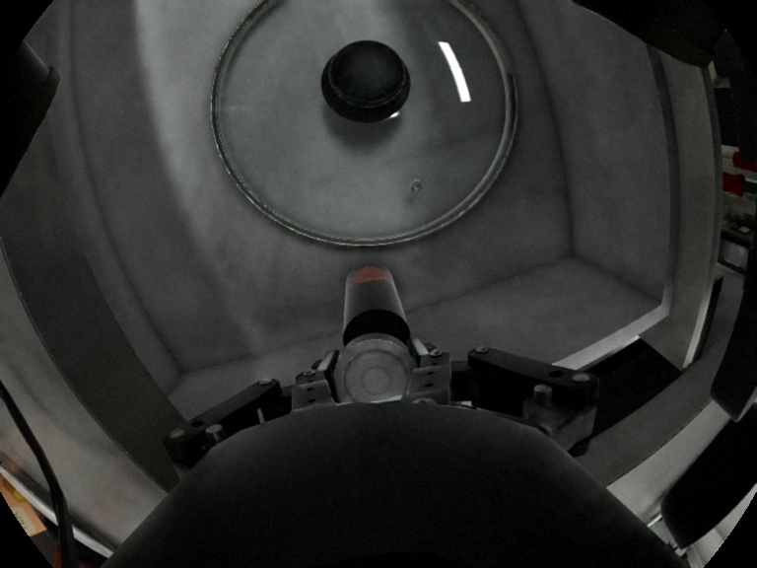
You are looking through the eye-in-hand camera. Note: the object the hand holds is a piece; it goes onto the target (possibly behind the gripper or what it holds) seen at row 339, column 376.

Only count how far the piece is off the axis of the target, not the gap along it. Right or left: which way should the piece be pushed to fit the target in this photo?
It should be pushed to the right.
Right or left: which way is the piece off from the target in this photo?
It's off to the left.
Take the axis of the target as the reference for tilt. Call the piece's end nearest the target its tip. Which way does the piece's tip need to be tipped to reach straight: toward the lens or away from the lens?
Toward the lens, by 19°.
